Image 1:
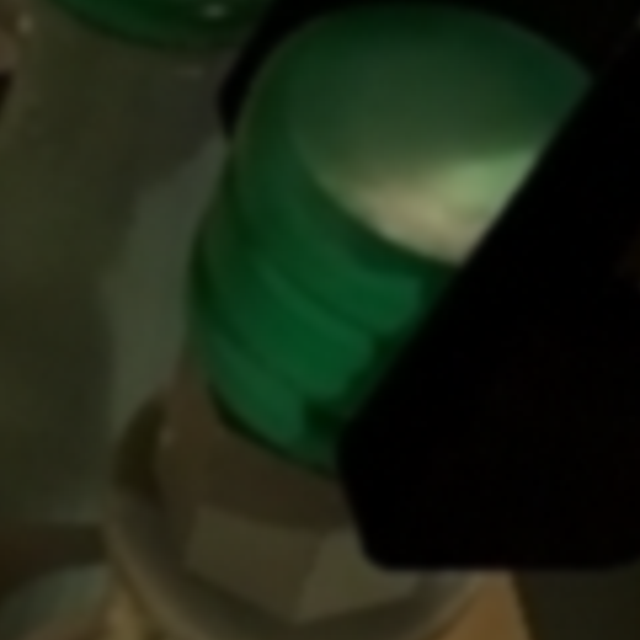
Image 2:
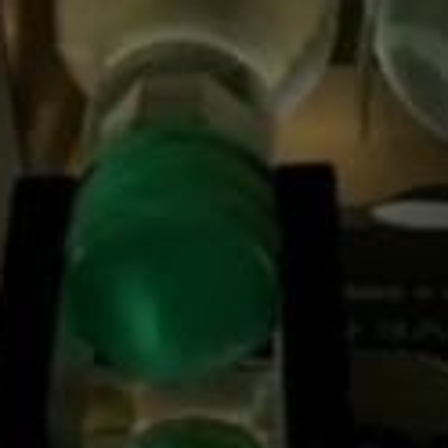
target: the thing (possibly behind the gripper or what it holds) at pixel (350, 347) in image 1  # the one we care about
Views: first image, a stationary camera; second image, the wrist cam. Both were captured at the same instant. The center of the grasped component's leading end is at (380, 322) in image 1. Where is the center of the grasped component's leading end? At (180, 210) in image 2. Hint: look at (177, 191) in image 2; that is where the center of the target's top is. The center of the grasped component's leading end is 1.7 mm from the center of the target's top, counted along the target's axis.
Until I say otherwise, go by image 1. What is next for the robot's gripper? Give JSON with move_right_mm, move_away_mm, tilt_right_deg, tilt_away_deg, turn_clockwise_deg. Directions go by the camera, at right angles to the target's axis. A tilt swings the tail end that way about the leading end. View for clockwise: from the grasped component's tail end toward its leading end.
{"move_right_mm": -1.3, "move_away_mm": -1.1, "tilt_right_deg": -3, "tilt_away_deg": -2, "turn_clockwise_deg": 0}
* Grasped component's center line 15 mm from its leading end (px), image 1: (450, 154)
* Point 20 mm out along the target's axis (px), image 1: (421, 122)
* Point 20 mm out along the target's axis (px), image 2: (169, 281)
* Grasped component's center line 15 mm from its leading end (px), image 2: (175, 286)
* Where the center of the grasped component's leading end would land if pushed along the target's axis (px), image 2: (180, 203)
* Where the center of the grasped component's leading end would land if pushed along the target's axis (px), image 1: (374, 339)
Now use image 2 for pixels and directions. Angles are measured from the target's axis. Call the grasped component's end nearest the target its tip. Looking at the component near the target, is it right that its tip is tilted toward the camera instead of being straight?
Yes
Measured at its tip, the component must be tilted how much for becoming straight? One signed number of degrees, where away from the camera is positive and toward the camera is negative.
+4°
